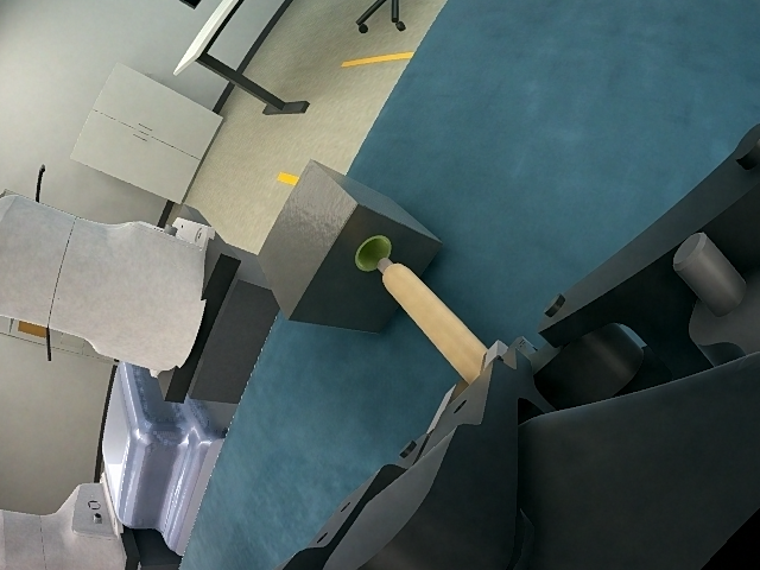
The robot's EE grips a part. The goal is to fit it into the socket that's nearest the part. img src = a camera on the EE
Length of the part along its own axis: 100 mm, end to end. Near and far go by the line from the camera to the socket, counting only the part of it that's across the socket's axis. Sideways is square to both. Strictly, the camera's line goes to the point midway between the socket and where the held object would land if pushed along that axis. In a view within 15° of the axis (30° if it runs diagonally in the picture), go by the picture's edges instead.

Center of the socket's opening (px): (373, 253)
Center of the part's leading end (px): (382, 262)
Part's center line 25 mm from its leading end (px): (416, 299)
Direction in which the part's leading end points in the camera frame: [-0.53, -0.61, 0.59]
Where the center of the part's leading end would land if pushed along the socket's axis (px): (376, 256)

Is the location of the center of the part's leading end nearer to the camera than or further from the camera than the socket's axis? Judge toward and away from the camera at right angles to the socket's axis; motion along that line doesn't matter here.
Further

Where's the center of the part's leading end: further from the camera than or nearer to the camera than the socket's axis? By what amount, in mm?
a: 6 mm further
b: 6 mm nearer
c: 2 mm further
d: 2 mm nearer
c

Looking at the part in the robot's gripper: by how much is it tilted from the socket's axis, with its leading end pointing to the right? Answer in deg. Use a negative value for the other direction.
-1

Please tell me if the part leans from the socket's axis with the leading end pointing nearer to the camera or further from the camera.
Nearer

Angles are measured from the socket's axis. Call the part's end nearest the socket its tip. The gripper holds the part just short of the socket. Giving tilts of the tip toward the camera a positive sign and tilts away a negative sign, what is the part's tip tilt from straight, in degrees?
+4°
